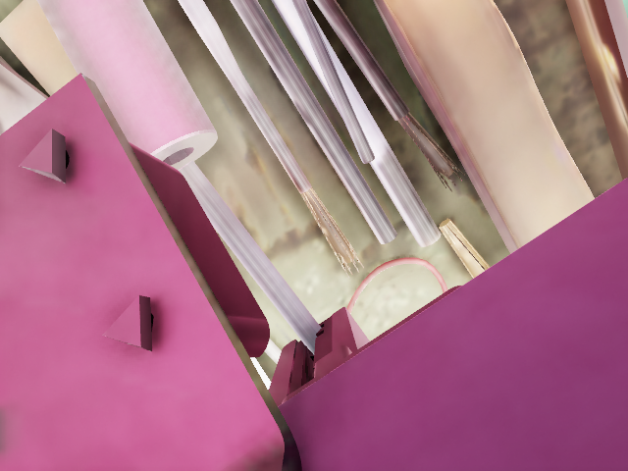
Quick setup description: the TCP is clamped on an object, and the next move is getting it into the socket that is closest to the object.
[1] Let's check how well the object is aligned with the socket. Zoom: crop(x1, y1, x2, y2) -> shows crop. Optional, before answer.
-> crop(120, 120, 280, 280)
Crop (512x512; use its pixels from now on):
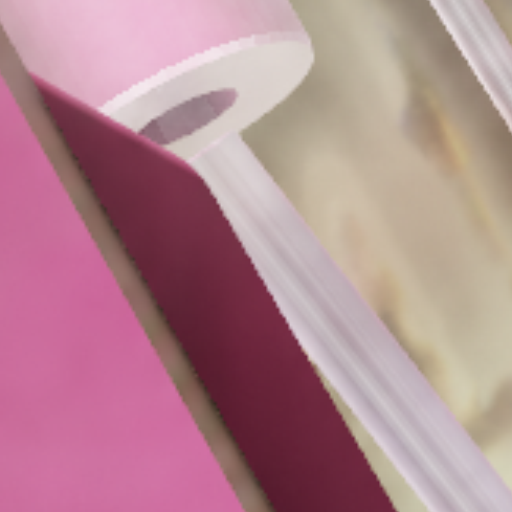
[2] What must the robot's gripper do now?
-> Swing the object's back end 9° to the left and 18° nearer to the camera, pivoting on its leading end. Move the object 1 mm further from the camera. Then guide it straight in.
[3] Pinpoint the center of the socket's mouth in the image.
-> (184, 120)
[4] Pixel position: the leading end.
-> (202, 152)
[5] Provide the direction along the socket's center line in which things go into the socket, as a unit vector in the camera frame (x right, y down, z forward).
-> [-0.49, -0.87, 0.06]
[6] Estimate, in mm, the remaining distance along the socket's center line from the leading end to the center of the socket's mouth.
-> 3 mm
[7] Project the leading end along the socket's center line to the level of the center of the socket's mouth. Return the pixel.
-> (182, 116)
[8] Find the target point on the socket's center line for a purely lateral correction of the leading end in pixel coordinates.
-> (204, 155)
